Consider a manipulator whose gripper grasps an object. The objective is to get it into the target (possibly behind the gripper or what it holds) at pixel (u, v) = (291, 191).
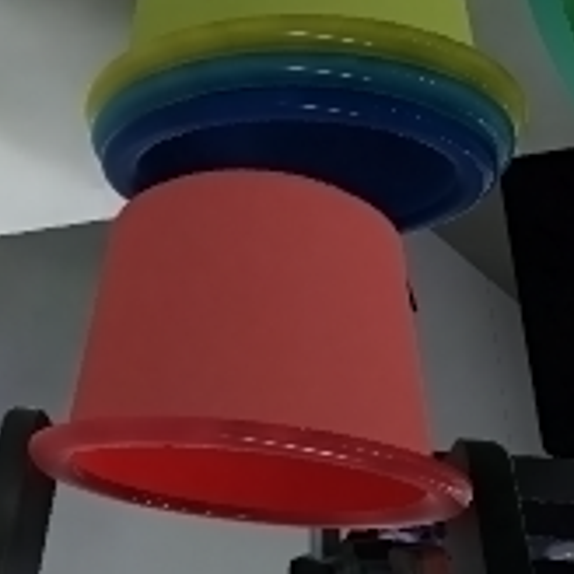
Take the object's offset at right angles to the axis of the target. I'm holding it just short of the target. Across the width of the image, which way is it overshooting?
To the left.

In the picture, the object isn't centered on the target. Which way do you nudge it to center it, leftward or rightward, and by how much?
Rightward, 7.2 mm

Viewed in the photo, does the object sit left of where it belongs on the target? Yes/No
Yes

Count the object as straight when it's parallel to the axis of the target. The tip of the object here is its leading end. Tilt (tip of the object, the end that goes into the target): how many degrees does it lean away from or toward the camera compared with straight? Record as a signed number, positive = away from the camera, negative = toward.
10°

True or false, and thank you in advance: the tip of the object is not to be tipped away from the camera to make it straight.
True

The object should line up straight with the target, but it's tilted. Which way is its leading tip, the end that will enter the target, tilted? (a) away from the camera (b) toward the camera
a

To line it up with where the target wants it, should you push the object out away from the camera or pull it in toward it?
Pull in
